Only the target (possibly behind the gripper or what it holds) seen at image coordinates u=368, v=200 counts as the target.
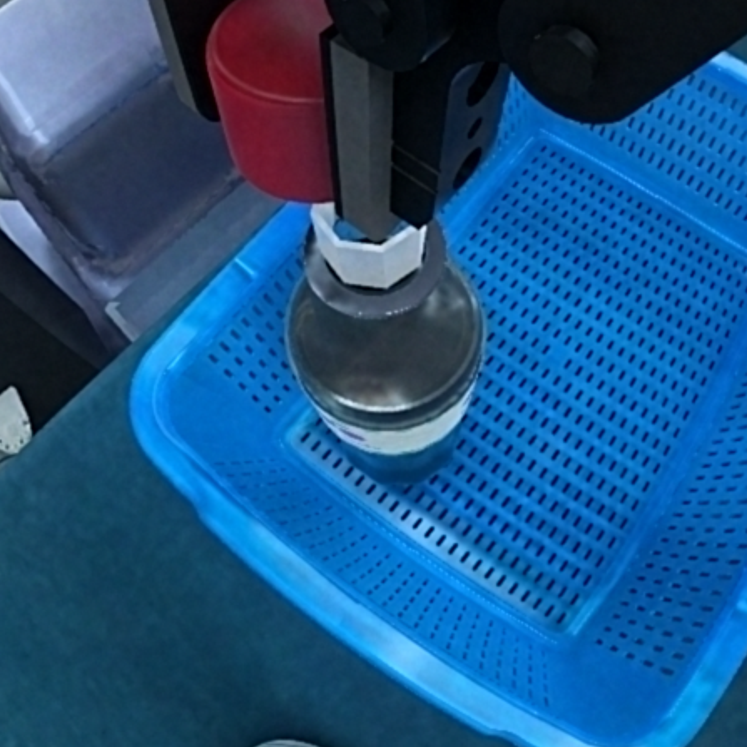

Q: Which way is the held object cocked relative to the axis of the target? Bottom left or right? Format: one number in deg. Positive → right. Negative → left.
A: -3
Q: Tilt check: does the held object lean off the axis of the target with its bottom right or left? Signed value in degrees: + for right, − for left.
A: -3
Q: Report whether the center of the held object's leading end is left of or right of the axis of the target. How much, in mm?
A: Left, 7 mm
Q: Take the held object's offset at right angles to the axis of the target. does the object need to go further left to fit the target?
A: no
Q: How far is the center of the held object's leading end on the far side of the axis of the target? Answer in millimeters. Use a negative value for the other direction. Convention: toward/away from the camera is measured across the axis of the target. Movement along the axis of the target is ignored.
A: -5
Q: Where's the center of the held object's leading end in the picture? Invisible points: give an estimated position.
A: (319, 128)
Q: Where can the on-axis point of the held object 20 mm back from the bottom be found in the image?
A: (309, 32)
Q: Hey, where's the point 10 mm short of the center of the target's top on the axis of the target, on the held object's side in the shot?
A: (365, 173)
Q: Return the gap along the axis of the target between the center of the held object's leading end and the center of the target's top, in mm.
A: 32 mm
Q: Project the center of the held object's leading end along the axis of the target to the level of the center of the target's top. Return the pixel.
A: (339, 226)
